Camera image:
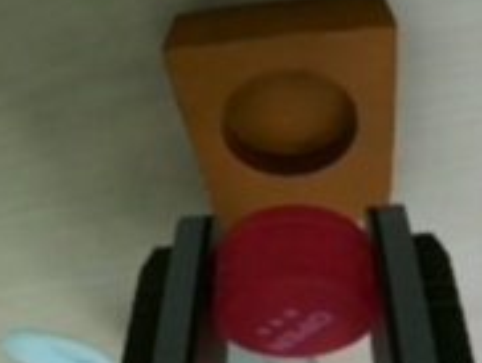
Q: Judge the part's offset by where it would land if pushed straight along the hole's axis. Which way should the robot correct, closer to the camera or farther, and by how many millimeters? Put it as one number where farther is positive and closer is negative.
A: +2.7 mm
